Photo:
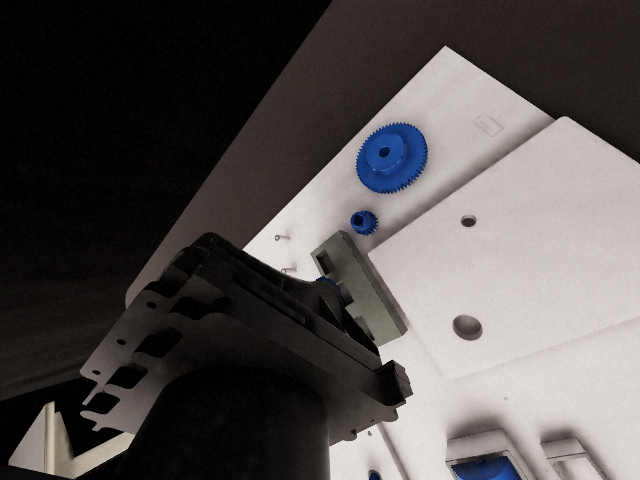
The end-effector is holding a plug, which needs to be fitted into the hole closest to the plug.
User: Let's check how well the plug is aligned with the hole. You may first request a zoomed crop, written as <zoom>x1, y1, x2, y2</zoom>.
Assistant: <zoom>280, 220, 380, 320</zoom>
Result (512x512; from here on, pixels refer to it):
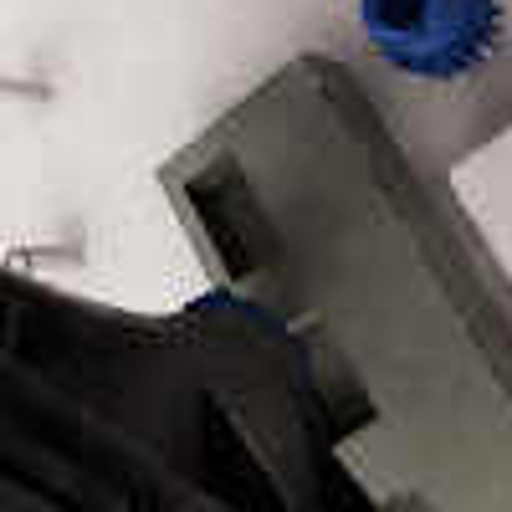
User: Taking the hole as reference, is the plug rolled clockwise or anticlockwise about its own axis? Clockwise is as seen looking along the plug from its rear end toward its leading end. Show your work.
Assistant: Across its leading end, its midline runs from (233, 306) to (301, 371)
Matched to the hole, that would run from (241, 298) to (293, 379)
So it's rolled about 14° anticlockwise
So: Anticlockwise
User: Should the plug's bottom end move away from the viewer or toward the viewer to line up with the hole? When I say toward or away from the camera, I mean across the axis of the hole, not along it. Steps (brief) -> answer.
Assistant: Leading end at (267, 338), hole at (319, 378)
Gap along the axis ≈ 5.7 mm
Pushed straight in, it lands at (282, 336)
Its miss has a component of 26.9 px away from the viewer
Scale that way ≈ 4.91 px/mm
Offset = 26.9 / 4.91 = 5.5 mm
So: Toward
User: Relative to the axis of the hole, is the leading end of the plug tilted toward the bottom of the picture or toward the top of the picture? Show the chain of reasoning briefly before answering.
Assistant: Leading end at (267, 338)
10 mm back along its center line: (247, 352)
If it were straight, that would be at (236, 343)
The difference has a component of 10.8 px toward the bottom of the picture
At about 6.11 px/mm, that's 10.8 / 6.11 = 1.8 mm
Its rear end leans asin(1.8 / 10) = 10° that way, so its leading end points toward the top of the picture
So: Up
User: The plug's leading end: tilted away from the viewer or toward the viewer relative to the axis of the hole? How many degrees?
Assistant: 9° away
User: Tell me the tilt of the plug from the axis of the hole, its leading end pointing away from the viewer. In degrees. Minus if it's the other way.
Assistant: +9
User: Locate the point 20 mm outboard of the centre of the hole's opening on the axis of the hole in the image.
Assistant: (260, 391)
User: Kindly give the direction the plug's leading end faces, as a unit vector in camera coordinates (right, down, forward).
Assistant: [0.39, -0.03, 0.92]
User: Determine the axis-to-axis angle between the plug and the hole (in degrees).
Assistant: 13
